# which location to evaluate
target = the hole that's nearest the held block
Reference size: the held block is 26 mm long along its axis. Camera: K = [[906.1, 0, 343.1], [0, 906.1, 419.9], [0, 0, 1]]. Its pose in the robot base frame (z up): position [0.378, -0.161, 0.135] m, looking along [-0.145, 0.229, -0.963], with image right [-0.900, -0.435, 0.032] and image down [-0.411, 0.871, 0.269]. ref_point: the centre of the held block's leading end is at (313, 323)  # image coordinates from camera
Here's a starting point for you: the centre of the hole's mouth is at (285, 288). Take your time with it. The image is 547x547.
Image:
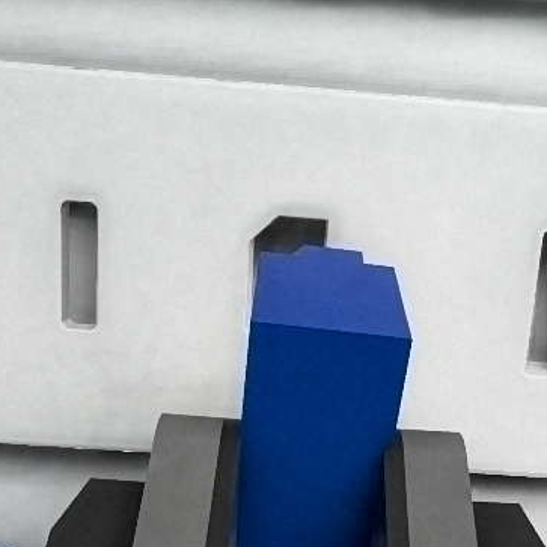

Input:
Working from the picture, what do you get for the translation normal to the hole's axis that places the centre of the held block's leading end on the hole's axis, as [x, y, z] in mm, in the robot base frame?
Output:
[3.4, 1.5, 0.0]
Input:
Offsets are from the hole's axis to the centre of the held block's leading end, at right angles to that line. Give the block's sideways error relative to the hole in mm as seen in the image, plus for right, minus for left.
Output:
+3.7 mm
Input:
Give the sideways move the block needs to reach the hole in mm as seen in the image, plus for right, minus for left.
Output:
-3.7 mm
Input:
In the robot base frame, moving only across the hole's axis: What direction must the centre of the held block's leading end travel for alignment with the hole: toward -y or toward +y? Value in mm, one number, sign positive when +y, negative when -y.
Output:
+1.5
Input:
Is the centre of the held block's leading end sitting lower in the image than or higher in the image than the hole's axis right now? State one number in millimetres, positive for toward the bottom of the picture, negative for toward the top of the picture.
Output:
+0.1
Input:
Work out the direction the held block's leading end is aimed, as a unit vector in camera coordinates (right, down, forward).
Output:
[-0.03, -0.48, 0.88]
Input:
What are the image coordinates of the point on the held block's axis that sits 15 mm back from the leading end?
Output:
(314, 388)
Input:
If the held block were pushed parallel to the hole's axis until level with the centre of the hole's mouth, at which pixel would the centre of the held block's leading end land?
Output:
(313, 289)
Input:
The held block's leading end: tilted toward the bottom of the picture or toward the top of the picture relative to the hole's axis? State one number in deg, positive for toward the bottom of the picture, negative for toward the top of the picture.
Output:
-13
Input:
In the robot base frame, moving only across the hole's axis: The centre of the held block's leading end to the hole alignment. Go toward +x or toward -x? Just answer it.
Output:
+x
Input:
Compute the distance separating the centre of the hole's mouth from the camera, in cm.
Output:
12.2 cm
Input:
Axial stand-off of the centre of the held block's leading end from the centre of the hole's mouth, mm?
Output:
Hard to tell from nearly end-on: roughly 21 to 35 mm. A look from the side would help.
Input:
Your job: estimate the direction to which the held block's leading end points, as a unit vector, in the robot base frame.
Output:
[0.10, -0.20, -0.97]
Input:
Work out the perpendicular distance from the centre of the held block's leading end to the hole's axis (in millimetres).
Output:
3.7
